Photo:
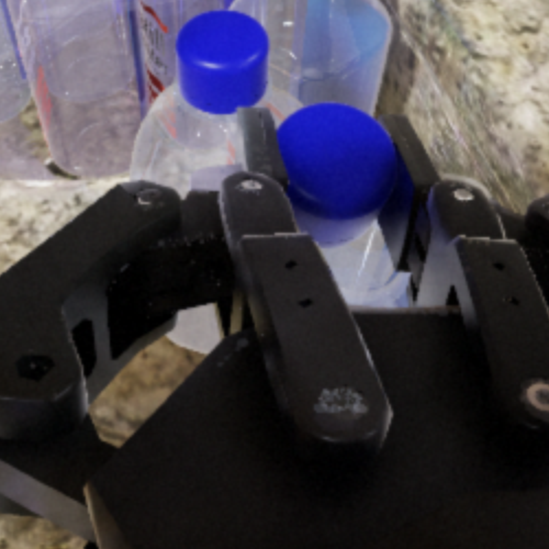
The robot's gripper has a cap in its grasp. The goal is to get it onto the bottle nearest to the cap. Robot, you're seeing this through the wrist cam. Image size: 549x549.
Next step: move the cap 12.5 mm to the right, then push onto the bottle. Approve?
No. Tilt the cap's top 6° to the left and 10° further from the camera, pivoting on its lower end. Then make that move, and guide it straight on.

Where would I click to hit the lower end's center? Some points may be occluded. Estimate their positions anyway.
(321, 192)

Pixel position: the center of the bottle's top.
(367, 217)

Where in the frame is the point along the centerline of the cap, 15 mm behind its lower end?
(332, 163)

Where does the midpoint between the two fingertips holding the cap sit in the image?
(318, 148)

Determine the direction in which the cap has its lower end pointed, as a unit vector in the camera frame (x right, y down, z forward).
[-0.04, 0.46, 0.88]

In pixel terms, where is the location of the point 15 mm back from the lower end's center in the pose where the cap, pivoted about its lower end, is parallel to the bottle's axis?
(328, 153)

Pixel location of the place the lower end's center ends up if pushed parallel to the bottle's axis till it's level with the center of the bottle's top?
(318, 207)
